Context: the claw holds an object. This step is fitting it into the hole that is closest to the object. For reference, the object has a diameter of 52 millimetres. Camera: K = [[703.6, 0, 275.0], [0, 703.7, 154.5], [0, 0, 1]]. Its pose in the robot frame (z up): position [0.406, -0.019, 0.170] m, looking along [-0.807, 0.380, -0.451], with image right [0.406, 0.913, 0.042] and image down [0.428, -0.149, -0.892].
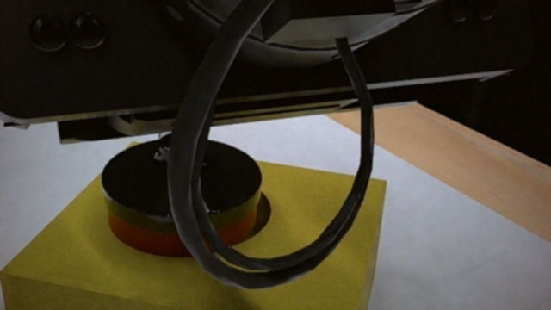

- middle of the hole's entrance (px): (194, 208)
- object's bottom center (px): (182, 214)
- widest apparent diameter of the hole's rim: 155 px
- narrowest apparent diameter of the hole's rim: 80 px
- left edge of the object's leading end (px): (108, 215)
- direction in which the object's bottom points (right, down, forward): [-0.06, 0.88, 0.47]
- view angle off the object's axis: 57°
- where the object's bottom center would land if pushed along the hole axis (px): (182, 216)
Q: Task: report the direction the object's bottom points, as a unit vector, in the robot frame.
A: [-0.02, -0.01, -1.00]
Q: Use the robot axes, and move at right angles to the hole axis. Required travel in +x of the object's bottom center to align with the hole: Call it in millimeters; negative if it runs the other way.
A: -4
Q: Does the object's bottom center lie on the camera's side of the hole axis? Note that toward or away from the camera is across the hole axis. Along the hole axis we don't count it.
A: yes
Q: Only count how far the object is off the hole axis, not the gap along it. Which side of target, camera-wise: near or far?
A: Near.
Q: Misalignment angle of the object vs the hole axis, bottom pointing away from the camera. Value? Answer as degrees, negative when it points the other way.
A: 1
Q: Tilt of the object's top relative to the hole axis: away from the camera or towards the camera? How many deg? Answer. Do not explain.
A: towards, 1°
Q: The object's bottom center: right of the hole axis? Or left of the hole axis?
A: left
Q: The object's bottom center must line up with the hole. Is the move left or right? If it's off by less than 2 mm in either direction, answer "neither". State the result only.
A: right
